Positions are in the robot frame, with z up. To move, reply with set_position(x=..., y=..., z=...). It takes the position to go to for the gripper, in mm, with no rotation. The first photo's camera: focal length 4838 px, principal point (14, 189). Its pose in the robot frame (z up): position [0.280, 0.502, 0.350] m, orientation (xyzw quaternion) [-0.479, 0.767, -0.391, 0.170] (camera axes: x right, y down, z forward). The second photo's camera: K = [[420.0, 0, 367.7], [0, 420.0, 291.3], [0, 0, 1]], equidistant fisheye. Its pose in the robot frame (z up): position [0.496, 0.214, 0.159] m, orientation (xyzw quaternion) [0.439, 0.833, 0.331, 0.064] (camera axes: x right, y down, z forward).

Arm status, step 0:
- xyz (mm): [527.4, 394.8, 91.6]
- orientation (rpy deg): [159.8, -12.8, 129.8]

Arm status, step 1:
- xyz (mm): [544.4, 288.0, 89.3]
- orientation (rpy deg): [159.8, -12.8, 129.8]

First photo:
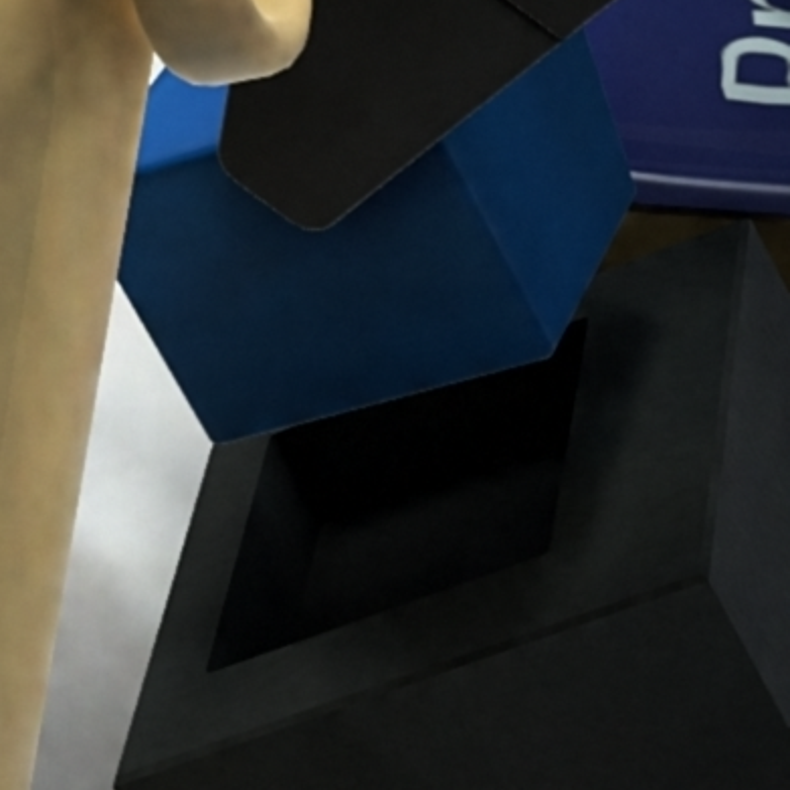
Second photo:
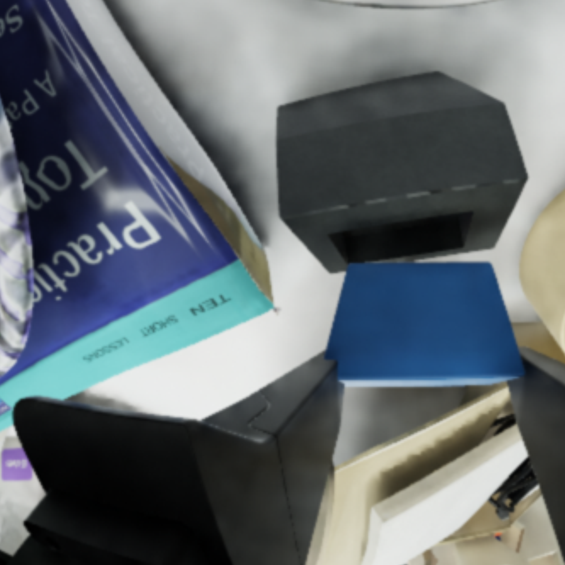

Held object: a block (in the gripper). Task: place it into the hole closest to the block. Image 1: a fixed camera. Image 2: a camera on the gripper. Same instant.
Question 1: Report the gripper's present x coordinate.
544.4 mm

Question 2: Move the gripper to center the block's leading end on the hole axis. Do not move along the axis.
set_position(x=550.9, y=294.2, z=82.2)
